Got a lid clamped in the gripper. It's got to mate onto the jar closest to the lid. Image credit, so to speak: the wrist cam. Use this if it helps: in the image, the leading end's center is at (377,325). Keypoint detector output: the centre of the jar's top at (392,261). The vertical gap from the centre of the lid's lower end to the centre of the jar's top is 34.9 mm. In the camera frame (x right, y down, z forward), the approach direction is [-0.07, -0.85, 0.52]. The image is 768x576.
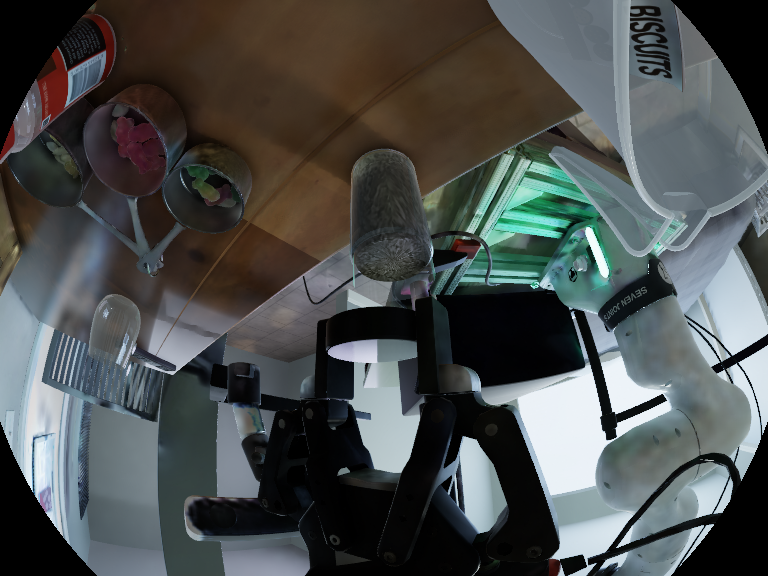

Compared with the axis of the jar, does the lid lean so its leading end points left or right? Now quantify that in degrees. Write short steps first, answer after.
Leading end at (377,325)
10 mm back along its center line: (378,347)
If it were straight, that would be at (378,346)
The difference has a component of 0.7 px left
At about 2.33 px/mm, that's 0.7 / 2.33 = 0.3 mm
Its back end leans asin(0.3 / 10) = 2° that way, so its leading end points right
So: 2° right
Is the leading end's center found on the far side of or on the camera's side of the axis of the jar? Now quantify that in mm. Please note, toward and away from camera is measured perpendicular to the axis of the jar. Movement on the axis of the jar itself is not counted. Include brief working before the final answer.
Leading end at (377,325), jar at (392,261)
Gap along the axis ≈ 34.9 mm
Pushed straight on, it lands at (373,262)
Its miss has a component of 1.2 px towards the camera
Scale that way ≈ 1.17 px/mm
Offset = 1.2 / 1.17 = 1.0 mm
So: 1.0 mm to the camera's side
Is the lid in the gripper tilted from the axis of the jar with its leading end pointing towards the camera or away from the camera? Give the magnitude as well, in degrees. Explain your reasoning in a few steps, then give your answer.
If it were straight, the lid would be seen about 66° from end-on
It's seen about 71° from end-on
Its back end leans 71 - 66 = 5° away from the camera, so its leading end points towards the camera
So: 5° towards
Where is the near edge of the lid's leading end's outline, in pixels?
(373,306)
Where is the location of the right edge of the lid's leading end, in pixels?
(428,322)
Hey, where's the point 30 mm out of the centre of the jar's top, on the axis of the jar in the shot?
(397,315)
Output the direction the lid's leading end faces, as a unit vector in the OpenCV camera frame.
[-0.04, -0.89, 0.45]
